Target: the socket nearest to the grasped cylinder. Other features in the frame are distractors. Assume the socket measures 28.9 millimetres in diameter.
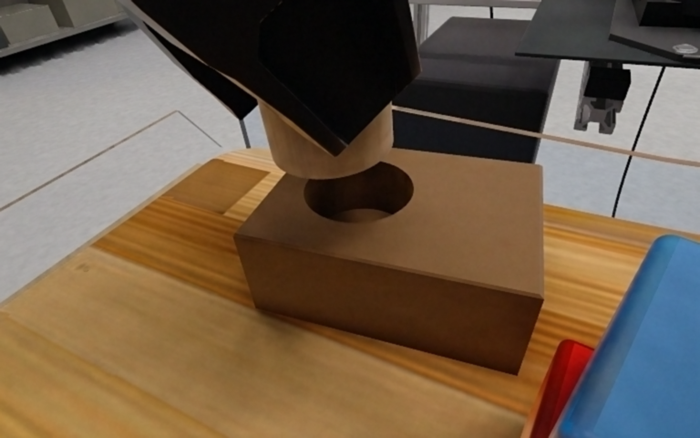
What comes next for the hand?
Tilt the grasped cylinder's tail end 2.8° to the right, pivoting on its leading end. Move the grasped cylinder 6 mm to the right and 4 mm further from the camera. Then guide it straight in.
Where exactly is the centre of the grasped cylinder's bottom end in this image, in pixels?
(332, 145)
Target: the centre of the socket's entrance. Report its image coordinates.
(358, 187)
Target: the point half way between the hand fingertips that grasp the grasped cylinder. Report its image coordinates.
(314, 95)
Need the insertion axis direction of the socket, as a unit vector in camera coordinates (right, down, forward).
[0.06, 0.78, 0.62]
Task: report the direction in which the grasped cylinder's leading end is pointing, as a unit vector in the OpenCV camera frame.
[0.11, 0.77, 0.63]
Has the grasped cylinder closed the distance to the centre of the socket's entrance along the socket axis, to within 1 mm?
No
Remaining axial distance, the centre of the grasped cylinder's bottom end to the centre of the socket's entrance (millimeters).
15 mm
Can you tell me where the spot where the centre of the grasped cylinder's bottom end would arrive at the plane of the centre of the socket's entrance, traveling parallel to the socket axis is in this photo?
(337, 198)
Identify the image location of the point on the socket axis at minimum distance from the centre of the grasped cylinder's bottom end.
(355, 135)
